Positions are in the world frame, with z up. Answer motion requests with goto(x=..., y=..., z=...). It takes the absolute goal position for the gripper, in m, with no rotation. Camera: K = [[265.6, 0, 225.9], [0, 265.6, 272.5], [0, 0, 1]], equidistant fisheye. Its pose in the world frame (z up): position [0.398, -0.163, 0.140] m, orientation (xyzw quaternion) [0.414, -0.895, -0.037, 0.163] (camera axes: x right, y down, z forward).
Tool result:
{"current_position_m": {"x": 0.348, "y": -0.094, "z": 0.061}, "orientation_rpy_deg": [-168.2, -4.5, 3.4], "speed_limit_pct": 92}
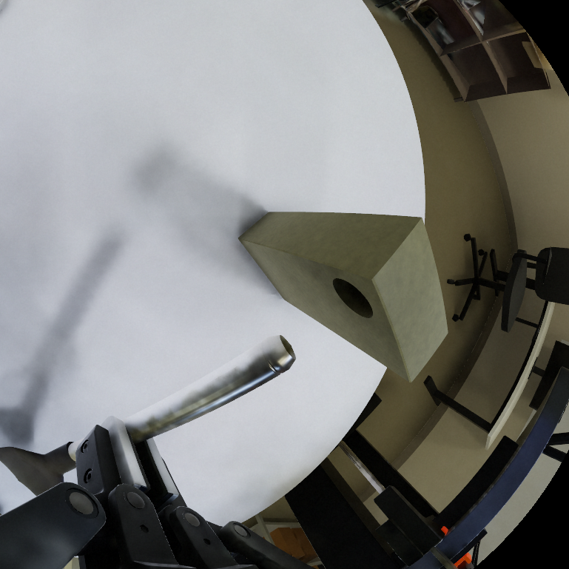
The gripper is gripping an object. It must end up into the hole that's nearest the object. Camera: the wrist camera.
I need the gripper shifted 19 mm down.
goto(x=0.348, y=-0.094, z=0.042)
